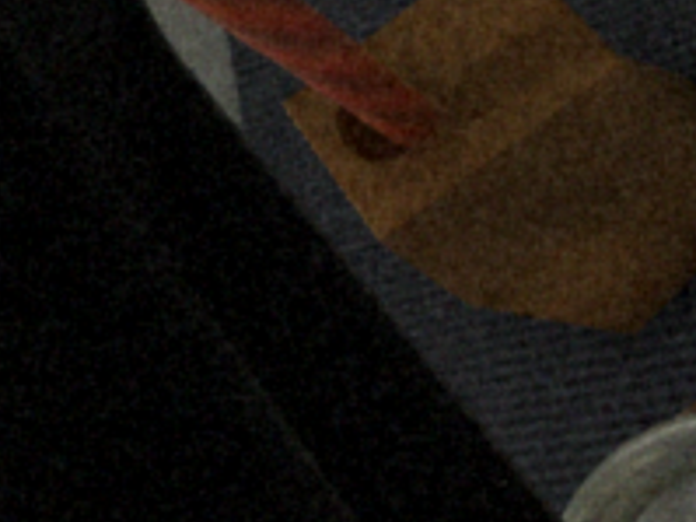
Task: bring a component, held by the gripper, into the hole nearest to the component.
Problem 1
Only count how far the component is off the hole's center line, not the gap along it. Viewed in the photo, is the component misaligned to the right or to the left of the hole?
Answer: Right

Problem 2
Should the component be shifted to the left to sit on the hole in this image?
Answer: Yes

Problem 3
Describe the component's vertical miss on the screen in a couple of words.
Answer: Too far down

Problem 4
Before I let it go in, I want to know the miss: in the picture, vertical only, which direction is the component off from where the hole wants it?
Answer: Down
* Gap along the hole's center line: 3 mm
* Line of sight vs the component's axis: 17.7°

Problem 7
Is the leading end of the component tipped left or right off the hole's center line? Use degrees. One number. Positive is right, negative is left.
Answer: -1.1

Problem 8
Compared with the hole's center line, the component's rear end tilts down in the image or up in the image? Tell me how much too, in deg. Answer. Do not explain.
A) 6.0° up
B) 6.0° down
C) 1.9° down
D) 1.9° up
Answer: B

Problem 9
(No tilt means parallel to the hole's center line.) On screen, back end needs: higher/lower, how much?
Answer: Higher, 6.0°
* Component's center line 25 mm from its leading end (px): [363, 86]
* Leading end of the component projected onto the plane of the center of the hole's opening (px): [415, 125]
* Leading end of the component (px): [410, 119]
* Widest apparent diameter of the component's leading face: 54 px
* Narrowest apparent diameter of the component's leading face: 52 px
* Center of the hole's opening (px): [379, 119]
